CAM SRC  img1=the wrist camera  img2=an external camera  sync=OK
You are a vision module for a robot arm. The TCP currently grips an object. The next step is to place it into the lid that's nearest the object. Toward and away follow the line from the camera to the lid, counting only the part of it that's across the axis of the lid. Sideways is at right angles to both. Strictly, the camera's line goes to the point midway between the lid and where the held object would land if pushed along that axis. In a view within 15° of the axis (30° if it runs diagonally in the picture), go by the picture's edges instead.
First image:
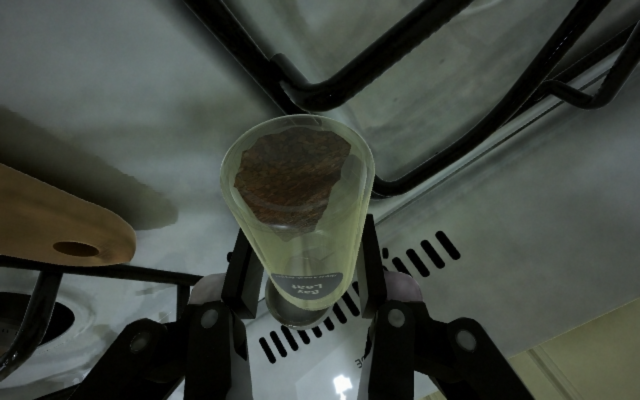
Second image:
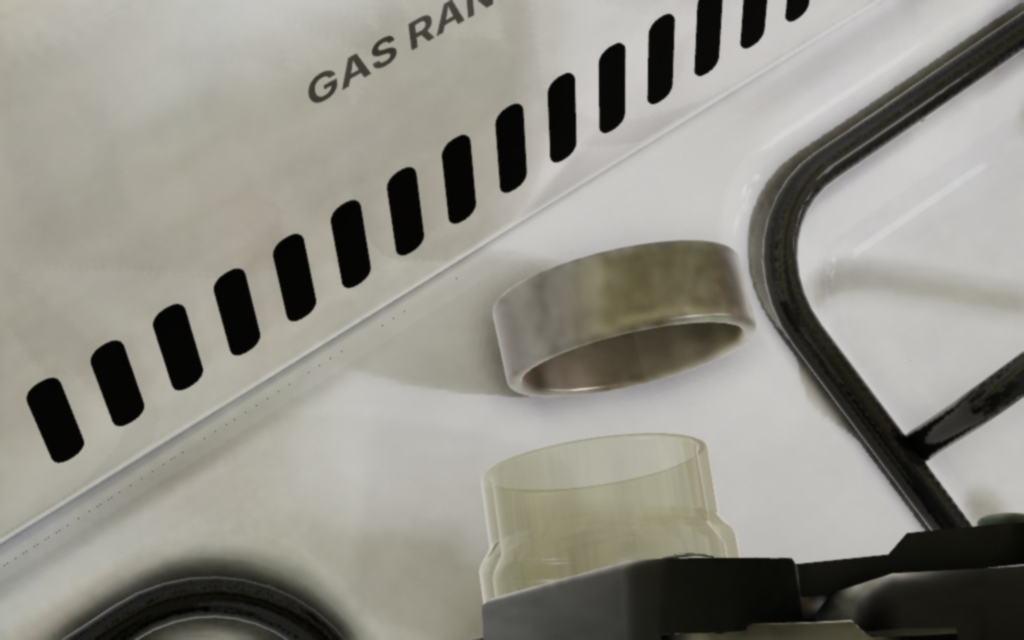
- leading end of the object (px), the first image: [314, 274]
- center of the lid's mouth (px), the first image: [299, 287]
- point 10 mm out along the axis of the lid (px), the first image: [295, 282]
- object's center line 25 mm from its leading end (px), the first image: [311, 256]
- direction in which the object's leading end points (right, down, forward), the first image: [0.04, 0.58, 0.81]
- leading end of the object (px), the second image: [594, 463]
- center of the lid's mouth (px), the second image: [632, 360]
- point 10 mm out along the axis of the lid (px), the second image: [645, 416]
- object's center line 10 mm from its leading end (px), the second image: [603, 522]
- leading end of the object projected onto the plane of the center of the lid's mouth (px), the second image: [572, 365]
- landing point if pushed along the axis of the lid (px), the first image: [317, 283]
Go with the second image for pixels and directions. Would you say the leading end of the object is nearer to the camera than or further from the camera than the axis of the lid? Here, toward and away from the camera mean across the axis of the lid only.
nearer
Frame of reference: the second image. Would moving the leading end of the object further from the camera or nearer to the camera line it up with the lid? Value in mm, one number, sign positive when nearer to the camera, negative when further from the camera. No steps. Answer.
-6.0
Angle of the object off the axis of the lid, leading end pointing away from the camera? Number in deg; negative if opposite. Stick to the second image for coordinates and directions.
3
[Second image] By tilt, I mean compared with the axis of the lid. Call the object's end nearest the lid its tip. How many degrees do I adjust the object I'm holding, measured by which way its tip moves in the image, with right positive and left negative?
-4°
